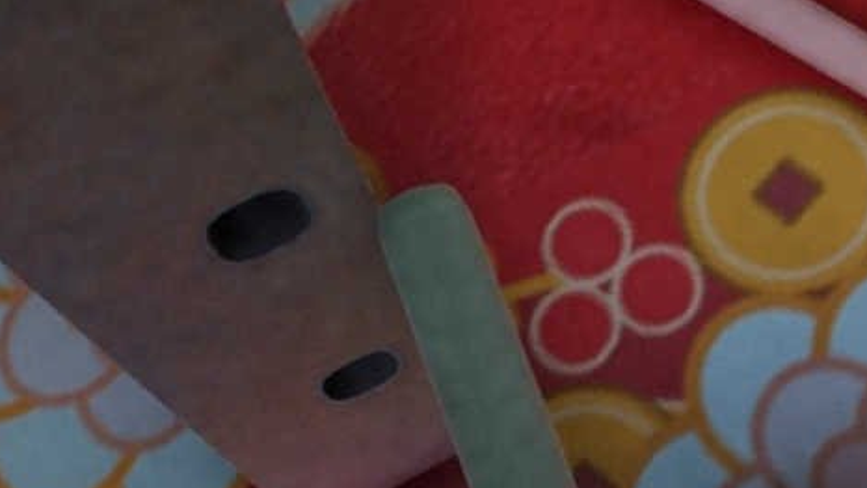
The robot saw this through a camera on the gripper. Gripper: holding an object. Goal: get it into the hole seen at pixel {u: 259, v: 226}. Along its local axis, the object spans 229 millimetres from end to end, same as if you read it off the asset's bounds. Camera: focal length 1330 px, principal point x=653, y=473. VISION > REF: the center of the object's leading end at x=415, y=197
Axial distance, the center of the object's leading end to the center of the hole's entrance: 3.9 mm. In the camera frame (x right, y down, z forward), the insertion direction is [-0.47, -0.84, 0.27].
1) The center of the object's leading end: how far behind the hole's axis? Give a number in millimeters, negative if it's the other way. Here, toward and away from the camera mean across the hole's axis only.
-1.5

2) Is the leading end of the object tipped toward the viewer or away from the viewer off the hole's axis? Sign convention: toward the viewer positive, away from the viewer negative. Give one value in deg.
2

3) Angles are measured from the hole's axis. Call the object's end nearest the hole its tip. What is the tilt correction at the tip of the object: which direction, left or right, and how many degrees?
Left, 7°

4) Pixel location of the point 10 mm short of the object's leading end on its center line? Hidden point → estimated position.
x=466, y=335

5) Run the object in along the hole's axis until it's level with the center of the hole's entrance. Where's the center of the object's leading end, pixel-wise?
x=390, y=150

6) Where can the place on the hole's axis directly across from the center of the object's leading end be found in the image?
x=283, y=274
